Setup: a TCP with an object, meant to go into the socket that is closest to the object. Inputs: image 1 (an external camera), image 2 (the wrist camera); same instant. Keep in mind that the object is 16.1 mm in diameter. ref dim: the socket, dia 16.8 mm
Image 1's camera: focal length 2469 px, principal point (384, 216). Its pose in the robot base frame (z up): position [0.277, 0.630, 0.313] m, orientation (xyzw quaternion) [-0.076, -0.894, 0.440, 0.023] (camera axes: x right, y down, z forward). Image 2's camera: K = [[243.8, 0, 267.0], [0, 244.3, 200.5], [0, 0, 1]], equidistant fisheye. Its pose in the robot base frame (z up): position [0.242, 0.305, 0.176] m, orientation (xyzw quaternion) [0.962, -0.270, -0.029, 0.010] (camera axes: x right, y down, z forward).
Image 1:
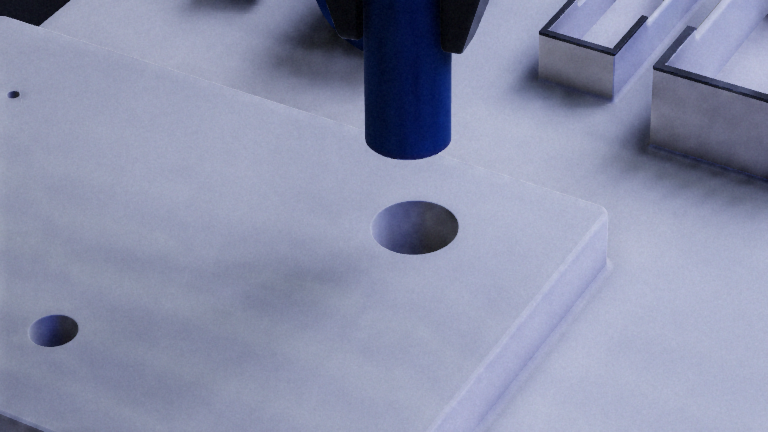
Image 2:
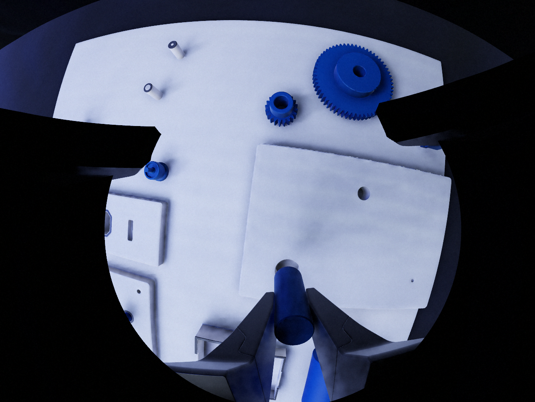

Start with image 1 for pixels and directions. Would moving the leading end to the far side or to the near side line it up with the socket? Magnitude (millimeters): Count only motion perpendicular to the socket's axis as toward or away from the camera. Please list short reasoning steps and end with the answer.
Image 1: leading end at (408, 140), socket at (414, 226)
Image 2: leading end at (288, 278), socket at (287, 271)
Let g be the gap along the axis, d the offset away from image 1's camera, and s the offset to the right in image 1
s ≈ -0.8 mm
In image 1 it looks 16.3 mm out along the axis: 0.79 g + 0.62 d = 16.3
In image 2 it looks 4.4 mm out along the axis: 0.32 g + 0.91 d + 0.27 s = 4.4
Solving: g = 23.0 mm, d = -3.0 mm
Final answer: far side, 3.0 mm

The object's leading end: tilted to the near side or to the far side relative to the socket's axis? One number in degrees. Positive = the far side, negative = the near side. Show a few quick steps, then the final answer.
If it were straight, the object would be seen about 54° from end-on
It's seen about 60° from end-on
Its tail end leans 60 - 54 = 6° to the far side, so its leading end points to the near side
Final answer: -6

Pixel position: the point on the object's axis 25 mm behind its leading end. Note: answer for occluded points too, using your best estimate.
(407, 20)

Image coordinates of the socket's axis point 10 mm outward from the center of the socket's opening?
(413, 185)

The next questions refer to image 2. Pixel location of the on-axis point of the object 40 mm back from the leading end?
(292, 318)

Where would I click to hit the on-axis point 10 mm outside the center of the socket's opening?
(287, 276)

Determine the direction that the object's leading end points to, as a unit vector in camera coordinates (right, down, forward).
[0.02, -0.14, 0.99]

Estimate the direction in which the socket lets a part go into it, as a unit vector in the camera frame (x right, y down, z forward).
[0.05, -0.03, 1.00]

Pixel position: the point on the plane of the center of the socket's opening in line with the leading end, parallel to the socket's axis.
(286, 266)

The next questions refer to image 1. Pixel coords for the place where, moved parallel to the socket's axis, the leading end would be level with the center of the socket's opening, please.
(410, 236)
